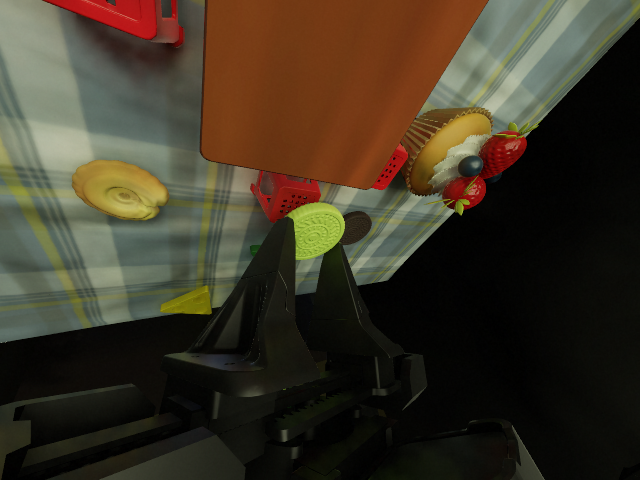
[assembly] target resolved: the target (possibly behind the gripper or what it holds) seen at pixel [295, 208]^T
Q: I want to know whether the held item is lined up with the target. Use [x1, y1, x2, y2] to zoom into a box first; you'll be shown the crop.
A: [230, 160, 370, 300]
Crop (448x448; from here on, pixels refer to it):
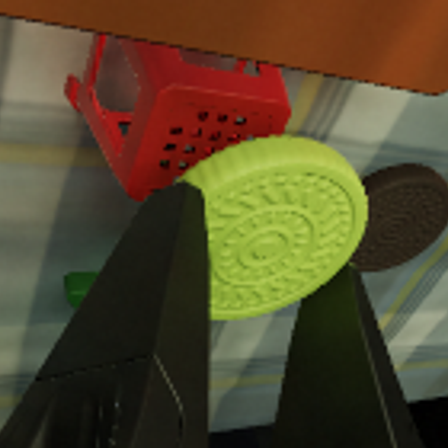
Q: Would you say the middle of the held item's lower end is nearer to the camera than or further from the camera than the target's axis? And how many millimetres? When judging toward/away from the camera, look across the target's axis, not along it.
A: Further, 10.7 mm
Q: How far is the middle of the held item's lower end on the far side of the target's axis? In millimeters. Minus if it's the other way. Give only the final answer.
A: 10.7
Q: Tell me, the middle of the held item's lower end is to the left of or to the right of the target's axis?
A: Right
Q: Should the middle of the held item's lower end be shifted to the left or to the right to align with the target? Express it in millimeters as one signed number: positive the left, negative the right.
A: 2.5
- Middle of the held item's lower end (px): (253,222)
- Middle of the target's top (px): (209,153)
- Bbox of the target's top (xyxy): [120, 80, 299, 211]
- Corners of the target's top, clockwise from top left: (159,80), (299,103), (248,211), (120,202)
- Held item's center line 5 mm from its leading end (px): (261,240)
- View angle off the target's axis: 43°
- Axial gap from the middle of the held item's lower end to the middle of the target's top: 11.8 mm
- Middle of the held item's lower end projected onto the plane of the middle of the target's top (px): (235,183)
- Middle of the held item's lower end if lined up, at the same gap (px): (226,193)
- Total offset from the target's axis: 11.0 mm
